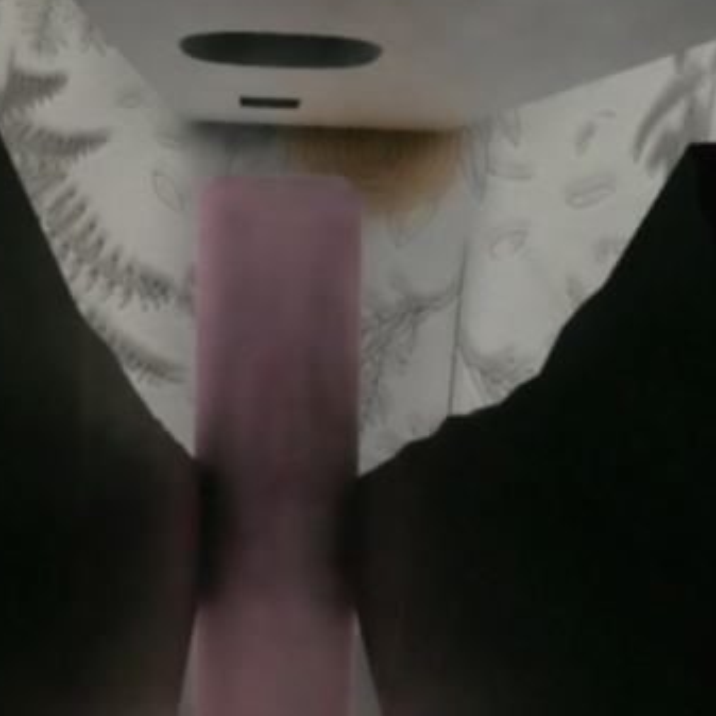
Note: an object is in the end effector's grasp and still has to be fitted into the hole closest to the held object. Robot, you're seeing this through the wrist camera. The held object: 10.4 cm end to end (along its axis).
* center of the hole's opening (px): (279, 52)
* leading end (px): (279, 174)
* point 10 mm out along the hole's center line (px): (276, 126)
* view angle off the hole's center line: 76°
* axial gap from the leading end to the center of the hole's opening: 16.4 mm
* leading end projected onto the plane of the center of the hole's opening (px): (285, 55)
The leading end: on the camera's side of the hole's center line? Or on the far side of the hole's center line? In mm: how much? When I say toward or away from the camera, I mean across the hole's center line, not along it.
far side, 1.6 mm
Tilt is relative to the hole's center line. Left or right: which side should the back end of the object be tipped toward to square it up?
Left
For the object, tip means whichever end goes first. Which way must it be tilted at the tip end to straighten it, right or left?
right
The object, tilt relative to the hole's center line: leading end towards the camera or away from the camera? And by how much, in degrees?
towards, 4°
